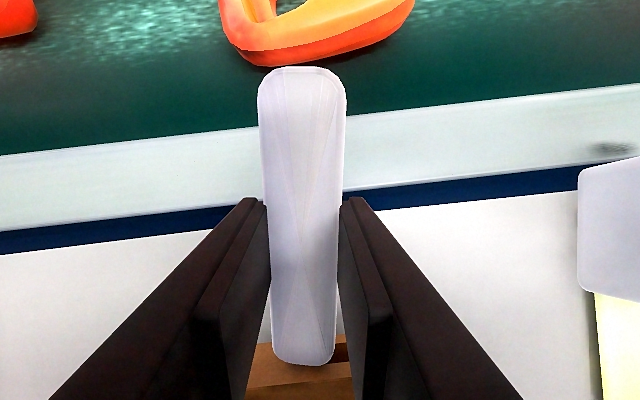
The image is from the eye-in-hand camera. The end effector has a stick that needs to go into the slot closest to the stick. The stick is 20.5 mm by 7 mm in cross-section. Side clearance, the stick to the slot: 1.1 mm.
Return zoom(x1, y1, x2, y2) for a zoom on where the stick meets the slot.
zoom(190, 120, 470, 400)
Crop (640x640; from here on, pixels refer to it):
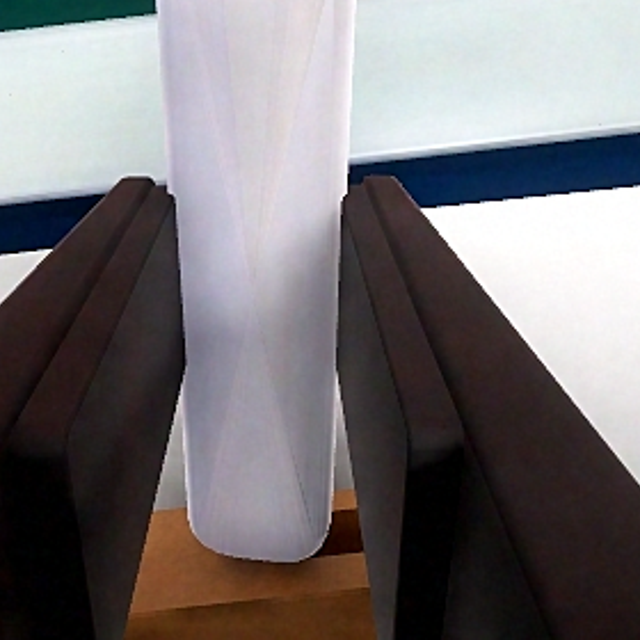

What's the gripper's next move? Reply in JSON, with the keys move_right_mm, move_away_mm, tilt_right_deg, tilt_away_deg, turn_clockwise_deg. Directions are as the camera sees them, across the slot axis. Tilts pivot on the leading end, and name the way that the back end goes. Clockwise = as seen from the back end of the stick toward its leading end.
{"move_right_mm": 15.0, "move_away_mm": 1.5, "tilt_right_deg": -7, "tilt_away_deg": 12, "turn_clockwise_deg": -7}

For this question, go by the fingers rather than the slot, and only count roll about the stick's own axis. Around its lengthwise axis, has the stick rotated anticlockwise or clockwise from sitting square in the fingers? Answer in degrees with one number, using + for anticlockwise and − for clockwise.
-8

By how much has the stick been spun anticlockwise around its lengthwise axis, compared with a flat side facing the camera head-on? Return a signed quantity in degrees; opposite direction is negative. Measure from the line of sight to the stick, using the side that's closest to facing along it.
-10
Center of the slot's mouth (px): (359, 529)
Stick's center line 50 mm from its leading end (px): (257, 234)
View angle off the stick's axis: 39°
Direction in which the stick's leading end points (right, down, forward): [-0.01, 0.94, 0.34]
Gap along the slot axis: 1.1 mm
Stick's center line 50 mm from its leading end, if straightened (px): (213, 212)
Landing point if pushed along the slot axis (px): (260, 552)
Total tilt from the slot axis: 13°
